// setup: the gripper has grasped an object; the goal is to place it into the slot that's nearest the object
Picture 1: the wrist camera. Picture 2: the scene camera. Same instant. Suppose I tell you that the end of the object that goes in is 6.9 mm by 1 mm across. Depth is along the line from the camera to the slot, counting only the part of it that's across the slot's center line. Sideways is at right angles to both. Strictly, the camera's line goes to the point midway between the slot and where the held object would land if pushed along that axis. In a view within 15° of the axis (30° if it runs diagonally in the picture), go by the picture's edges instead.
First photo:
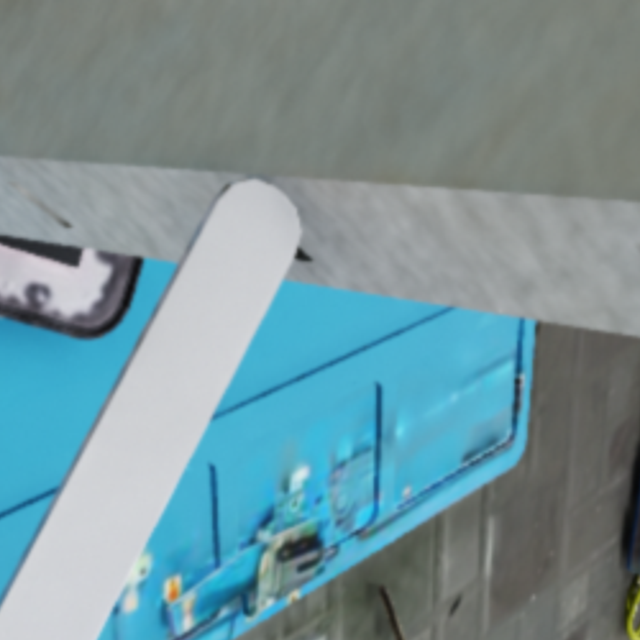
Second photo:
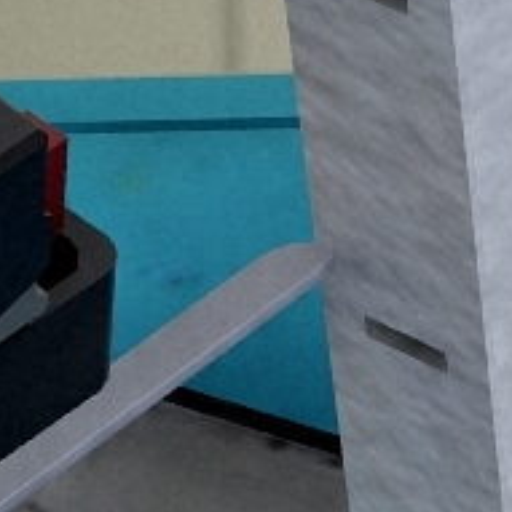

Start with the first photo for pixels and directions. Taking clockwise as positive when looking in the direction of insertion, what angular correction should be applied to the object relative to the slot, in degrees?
17°
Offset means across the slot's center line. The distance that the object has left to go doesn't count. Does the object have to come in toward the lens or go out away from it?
out
